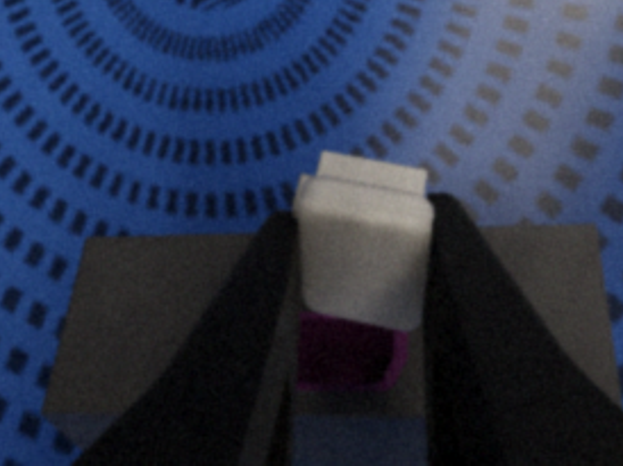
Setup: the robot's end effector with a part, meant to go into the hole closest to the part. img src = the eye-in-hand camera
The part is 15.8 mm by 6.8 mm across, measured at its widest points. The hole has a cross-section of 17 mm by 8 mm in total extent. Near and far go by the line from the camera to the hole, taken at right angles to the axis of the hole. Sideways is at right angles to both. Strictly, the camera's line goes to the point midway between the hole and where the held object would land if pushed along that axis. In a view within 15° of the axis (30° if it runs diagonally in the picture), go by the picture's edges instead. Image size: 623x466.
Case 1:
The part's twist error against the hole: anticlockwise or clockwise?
The twist error is clockwise.
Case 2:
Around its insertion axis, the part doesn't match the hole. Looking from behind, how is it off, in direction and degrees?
Clockwise by 7.9°
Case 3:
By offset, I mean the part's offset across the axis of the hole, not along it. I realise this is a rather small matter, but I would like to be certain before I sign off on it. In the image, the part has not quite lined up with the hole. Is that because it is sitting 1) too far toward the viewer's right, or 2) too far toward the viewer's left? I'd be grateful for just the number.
1
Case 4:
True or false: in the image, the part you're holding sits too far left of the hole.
False
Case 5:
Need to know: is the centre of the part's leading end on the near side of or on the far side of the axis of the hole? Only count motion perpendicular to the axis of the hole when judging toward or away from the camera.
near side
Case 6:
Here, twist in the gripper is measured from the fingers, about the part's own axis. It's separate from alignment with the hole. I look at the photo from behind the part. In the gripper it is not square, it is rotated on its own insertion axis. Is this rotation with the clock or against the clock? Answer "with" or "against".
with
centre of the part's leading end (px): (364, 295)
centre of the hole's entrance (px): (331, 350)
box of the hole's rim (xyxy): [269, 318, 394, 383]
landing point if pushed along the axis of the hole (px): (396, 370)
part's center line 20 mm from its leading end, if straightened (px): (330, 213)
